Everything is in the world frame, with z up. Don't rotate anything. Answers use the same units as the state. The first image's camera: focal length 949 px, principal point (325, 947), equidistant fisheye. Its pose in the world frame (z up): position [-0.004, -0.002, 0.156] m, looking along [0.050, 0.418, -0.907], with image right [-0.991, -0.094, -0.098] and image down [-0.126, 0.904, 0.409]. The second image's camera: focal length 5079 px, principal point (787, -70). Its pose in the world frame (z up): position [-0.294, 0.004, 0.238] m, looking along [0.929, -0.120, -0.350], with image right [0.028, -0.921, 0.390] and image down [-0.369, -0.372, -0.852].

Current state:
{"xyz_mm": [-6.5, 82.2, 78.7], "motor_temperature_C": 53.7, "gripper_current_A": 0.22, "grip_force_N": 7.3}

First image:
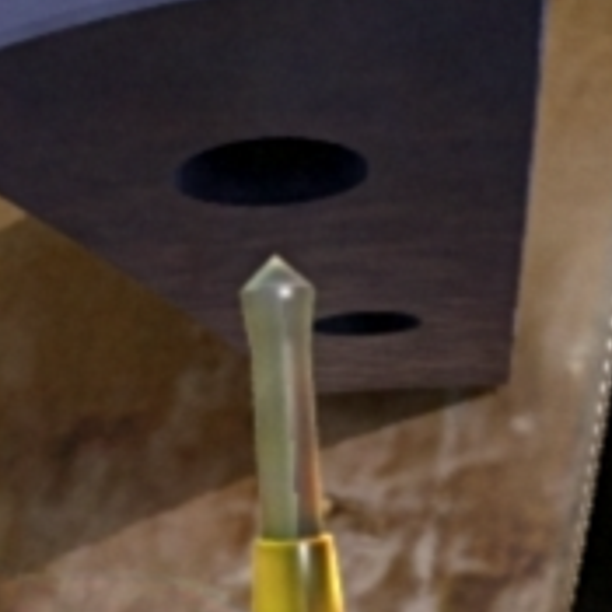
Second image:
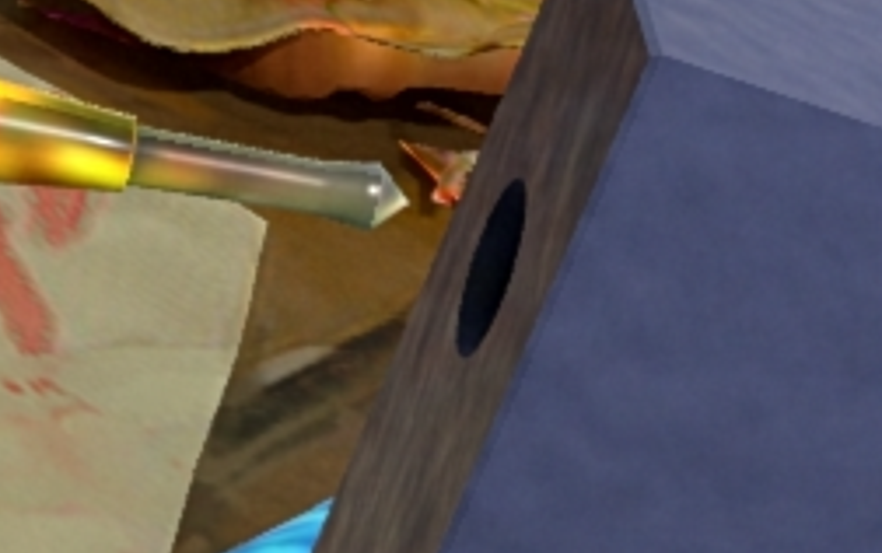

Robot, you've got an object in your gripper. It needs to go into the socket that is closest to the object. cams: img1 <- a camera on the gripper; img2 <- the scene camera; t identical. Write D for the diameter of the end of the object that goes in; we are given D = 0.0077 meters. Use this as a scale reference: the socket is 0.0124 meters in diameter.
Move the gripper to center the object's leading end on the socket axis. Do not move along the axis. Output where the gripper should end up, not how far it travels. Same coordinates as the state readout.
[-6.2, 82.2, 75.9]
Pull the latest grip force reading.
7.3 N
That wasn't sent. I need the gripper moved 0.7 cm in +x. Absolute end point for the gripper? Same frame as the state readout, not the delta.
[0.5, 82.2, 78.7]
